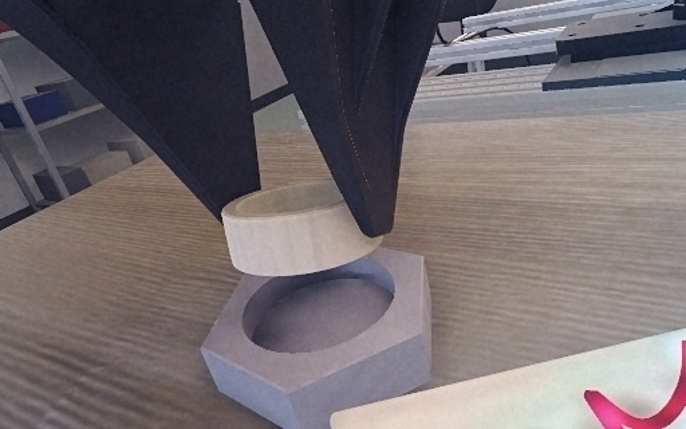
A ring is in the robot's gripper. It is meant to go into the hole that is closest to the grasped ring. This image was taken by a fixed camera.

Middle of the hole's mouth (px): (317, 298)
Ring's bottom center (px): (308, 246)
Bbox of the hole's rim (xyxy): [242, 256, 394, 353]
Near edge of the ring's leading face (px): (317, 272)
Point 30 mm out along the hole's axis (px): (290, 206)
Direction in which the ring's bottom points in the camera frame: [0.15, 0.95, 0.26]
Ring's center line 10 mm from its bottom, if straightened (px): (298, 214)
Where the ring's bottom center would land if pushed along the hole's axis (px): (322, 293)
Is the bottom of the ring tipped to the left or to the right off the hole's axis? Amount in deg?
6° left
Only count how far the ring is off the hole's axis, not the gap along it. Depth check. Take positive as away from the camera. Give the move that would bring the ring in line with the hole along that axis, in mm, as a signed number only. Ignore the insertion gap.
-1.7
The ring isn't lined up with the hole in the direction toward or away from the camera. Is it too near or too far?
Too far
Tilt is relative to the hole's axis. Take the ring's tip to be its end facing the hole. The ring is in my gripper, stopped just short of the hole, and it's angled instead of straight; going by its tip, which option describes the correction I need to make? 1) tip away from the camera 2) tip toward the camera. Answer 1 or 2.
1
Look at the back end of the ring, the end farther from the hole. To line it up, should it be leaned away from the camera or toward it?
Toward it
